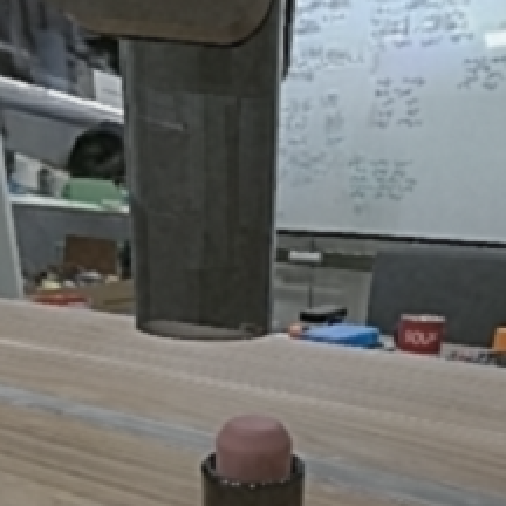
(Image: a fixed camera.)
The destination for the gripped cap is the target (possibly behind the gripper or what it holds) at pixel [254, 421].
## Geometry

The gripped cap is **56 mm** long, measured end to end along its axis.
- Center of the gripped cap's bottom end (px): (205, 328)
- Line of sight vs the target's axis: 71.1°
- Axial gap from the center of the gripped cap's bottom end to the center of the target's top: 13.0 mm
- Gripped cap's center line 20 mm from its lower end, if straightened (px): (201, 161)
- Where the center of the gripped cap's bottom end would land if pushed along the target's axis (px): (207, 418)

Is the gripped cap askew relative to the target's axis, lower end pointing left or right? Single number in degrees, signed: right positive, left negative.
-0.8

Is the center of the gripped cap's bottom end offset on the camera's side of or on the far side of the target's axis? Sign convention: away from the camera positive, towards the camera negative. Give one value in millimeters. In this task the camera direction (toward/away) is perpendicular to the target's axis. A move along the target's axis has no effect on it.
1.2
